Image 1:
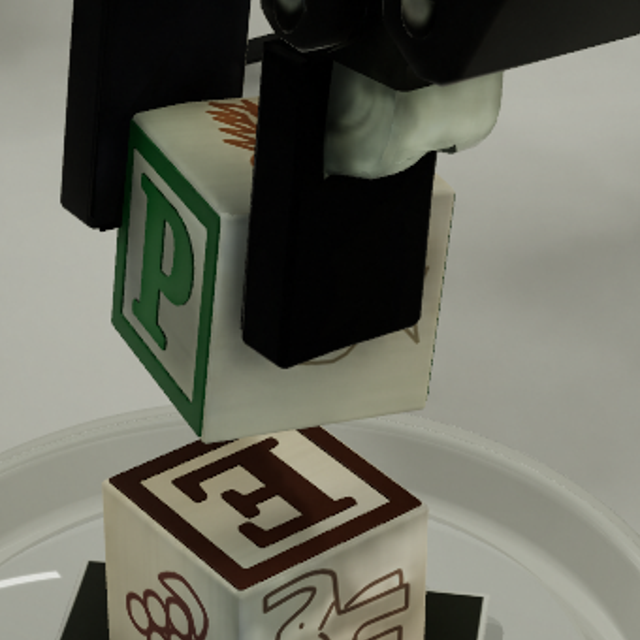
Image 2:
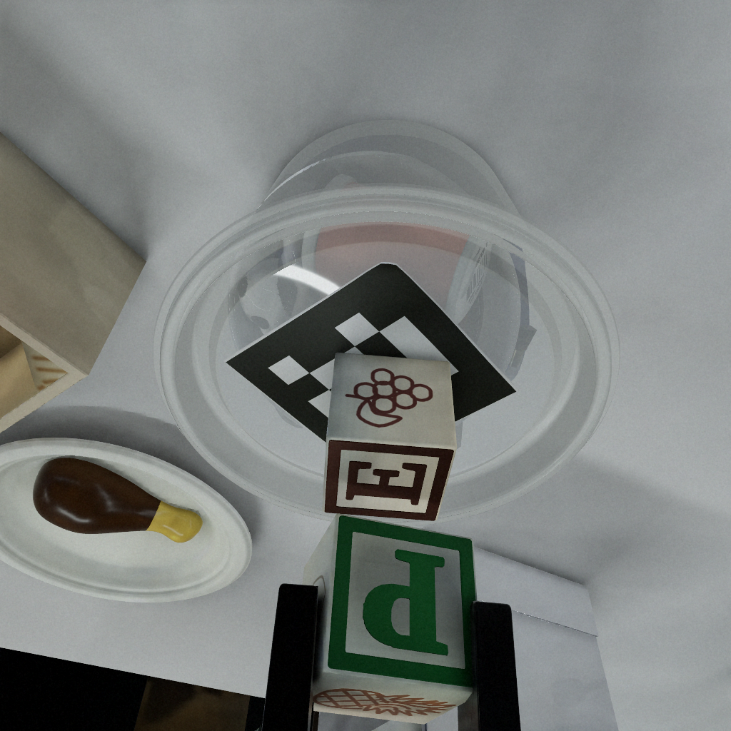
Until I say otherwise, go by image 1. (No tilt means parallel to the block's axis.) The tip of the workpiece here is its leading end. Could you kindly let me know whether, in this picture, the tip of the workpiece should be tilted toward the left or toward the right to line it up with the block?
The tip should be tilted toward the right.
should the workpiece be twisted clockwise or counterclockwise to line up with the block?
counterclockwise
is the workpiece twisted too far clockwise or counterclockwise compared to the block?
clockwise
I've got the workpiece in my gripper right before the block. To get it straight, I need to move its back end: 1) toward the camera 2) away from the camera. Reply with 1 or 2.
1
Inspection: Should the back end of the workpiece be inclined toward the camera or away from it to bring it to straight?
The back end should be inclined 4° toward the camera.
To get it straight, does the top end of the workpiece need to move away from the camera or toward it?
Toward
